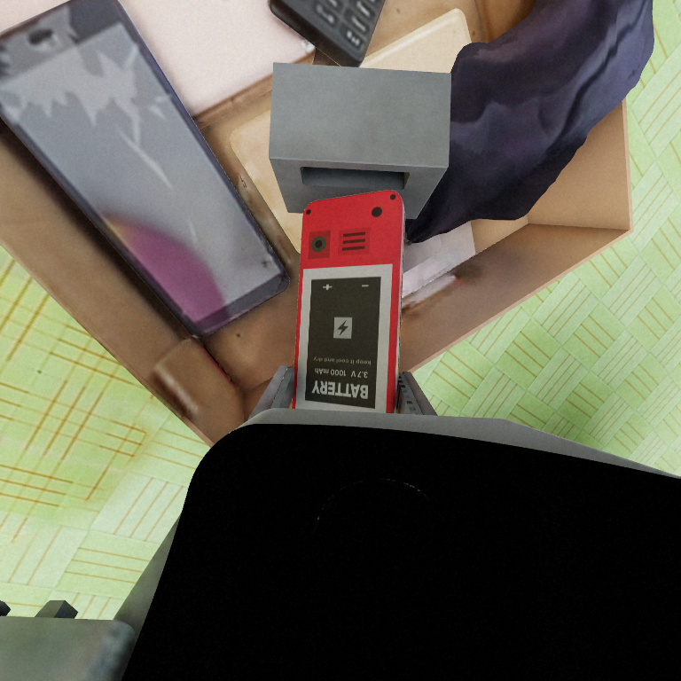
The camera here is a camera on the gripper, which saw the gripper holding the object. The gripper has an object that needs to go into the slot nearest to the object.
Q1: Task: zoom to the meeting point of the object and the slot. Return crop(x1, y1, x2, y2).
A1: crop(210, 140, 590, 520)
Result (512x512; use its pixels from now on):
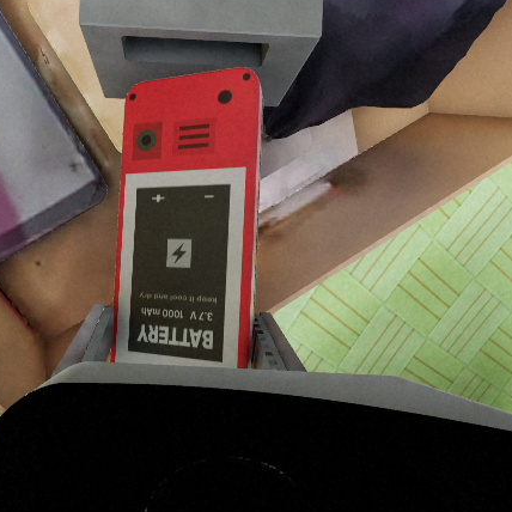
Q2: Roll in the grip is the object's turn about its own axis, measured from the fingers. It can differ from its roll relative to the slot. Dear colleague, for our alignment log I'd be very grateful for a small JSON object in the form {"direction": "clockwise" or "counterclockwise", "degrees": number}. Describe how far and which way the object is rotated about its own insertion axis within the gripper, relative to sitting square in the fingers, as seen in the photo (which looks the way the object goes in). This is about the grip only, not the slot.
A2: {"direction": "counterclockwise", "degrees": 20}
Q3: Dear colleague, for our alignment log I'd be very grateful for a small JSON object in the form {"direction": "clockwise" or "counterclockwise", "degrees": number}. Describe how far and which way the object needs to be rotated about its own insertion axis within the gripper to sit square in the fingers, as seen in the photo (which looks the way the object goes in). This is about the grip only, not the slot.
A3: {"direction": "clockwise", "degrees": 20}
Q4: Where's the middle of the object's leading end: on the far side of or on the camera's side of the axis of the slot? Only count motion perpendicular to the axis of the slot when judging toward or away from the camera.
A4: far side
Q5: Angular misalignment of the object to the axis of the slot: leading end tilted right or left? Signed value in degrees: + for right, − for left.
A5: 1
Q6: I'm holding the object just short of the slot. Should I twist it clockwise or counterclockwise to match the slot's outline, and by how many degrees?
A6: Clockwise, 21 degrees.
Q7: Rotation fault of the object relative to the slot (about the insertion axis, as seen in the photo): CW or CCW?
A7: CCW
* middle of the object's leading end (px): (193, 82)
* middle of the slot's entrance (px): (194, 52)
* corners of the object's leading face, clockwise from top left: (131, 81), (251, 63), (256, 84), (146, 98)
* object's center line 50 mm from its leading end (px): (186, 229)
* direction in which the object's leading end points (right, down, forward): [0.05, -1.00, 0.04]
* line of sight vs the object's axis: 61°
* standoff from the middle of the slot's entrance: 8 mm
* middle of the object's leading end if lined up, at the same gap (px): (193, 75)
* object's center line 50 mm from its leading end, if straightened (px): (187, 229)
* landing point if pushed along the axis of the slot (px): (194, 60)
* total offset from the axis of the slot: 4 mm
